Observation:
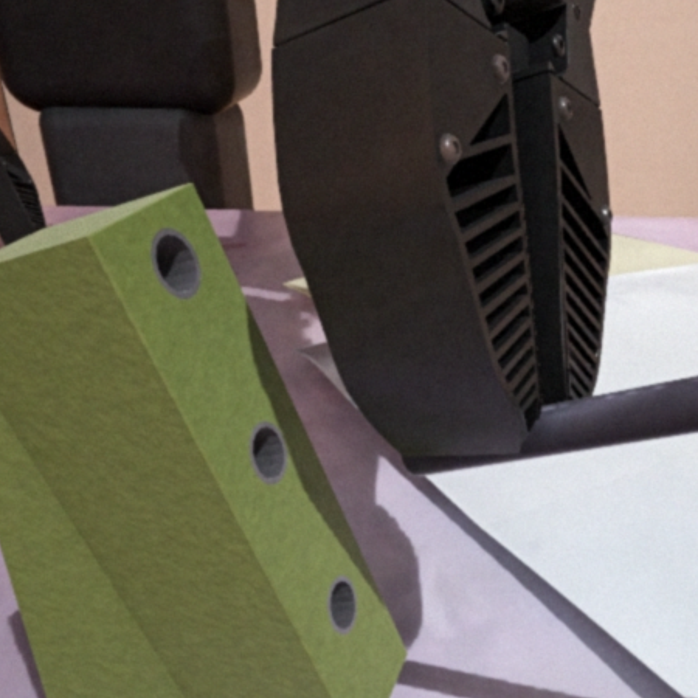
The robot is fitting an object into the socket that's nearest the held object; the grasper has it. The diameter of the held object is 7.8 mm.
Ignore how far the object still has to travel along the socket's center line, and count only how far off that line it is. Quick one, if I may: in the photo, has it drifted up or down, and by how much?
Down, 4 mm

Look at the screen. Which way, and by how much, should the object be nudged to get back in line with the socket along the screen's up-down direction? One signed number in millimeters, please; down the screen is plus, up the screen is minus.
-4 mm

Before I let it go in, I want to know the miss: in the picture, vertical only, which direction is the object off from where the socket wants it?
Down

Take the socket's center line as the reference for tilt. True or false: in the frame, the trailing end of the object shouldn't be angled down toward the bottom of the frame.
False

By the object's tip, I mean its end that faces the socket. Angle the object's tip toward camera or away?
toward

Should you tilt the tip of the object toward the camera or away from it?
toward

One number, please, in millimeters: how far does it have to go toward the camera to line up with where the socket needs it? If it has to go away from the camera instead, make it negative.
+8 mm

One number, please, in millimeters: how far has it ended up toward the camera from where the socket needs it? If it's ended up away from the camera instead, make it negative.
-8 mm
